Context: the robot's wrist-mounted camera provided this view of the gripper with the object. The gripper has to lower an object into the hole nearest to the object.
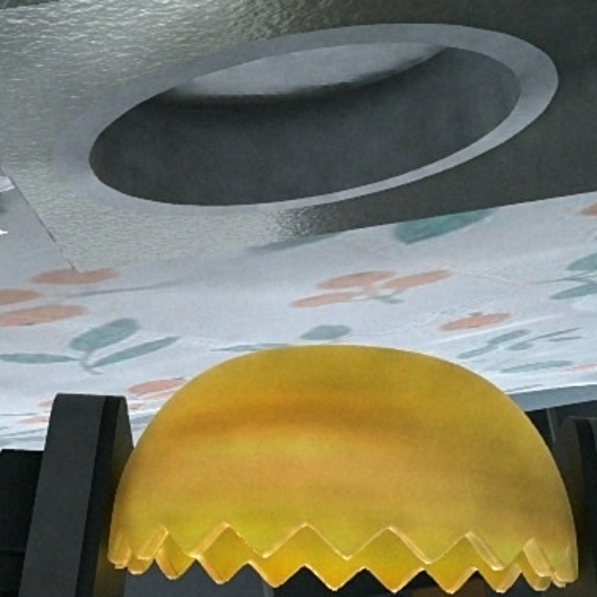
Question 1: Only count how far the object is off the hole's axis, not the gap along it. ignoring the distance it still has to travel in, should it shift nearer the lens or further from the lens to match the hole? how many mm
nearer the lens, 2.0 mm

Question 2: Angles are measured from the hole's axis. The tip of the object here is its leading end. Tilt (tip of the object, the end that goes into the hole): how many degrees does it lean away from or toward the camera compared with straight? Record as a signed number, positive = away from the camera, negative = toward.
5.6°

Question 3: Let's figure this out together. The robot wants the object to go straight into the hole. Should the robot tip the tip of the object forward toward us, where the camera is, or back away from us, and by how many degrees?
Forward toward us, 5.6 degrees.

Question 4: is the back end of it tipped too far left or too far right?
left

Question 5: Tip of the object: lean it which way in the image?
Left
